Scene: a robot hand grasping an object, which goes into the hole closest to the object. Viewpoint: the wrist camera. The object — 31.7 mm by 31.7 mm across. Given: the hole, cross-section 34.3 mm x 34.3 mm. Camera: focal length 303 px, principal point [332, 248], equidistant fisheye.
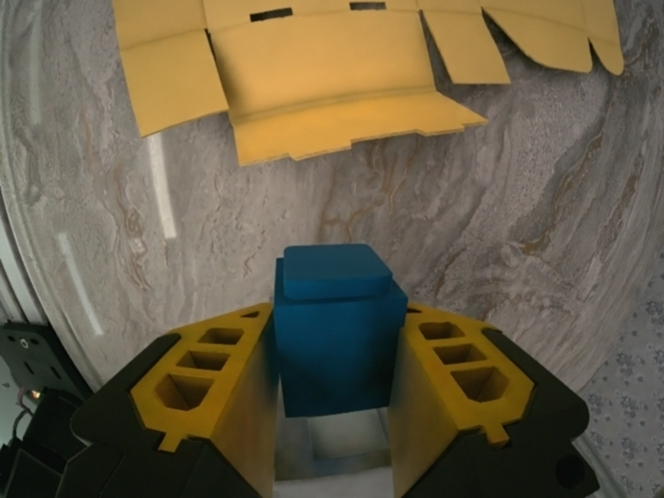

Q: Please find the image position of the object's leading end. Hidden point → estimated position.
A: [331, 379]

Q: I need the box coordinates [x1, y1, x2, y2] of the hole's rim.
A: [302, 376, 407, 460]

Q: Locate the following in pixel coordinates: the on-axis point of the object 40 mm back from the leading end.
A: [333, 269]

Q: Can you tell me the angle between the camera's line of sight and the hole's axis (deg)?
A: 31.8°

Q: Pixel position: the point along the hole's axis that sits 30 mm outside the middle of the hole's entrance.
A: [356, 366]

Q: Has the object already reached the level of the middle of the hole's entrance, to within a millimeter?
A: No

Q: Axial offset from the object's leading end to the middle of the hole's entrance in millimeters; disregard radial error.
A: 22 mm

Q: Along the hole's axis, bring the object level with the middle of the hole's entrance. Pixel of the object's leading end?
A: [331, 413]

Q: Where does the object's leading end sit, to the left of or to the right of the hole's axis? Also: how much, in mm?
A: Left, 8 mm

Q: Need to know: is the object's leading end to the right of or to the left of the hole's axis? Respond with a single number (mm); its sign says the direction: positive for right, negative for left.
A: -8

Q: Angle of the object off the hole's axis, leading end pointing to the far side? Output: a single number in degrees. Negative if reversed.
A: -8.3

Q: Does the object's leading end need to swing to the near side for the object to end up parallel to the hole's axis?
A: No

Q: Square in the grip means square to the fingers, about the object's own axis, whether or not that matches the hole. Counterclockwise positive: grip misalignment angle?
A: +7.9°

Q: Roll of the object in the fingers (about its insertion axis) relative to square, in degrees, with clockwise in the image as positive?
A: -7.9°

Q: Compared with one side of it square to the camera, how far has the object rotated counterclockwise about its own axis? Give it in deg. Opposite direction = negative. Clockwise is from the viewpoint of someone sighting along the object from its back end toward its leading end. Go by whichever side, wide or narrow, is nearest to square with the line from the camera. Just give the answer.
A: 9.3

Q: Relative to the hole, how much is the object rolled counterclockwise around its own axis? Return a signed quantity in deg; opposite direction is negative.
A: -0.8
